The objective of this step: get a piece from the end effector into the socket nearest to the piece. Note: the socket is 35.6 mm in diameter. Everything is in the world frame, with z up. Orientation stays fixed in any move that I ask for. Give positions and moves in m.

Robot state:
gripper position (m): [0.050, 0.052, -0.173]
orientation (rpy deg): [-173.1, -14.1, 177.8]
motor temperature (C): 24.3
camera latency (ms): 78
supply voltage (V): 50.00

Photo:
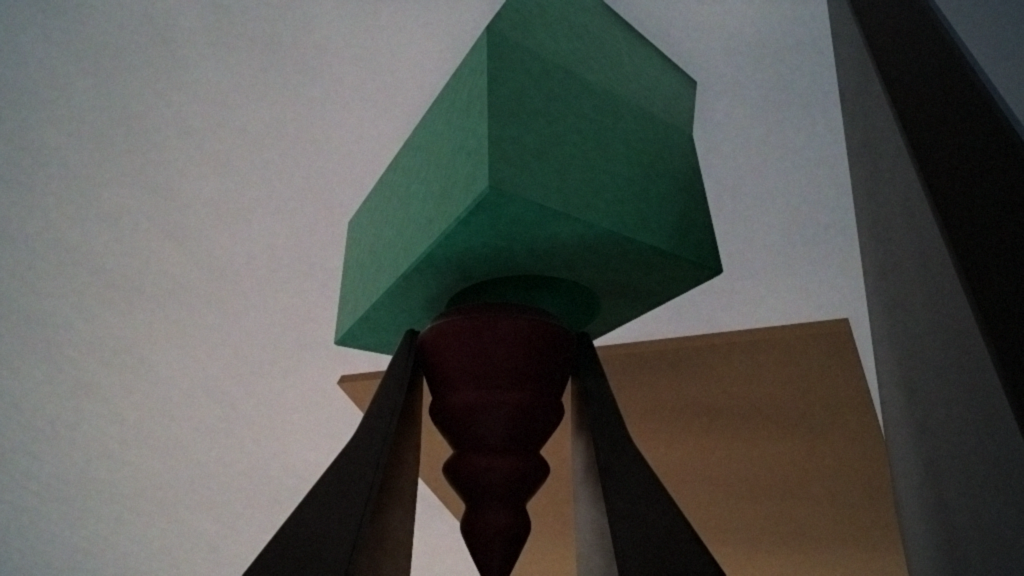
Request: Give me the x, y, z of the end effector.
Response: [0.050, 0.052, -0.173]
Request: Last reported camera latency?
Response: 78 ms
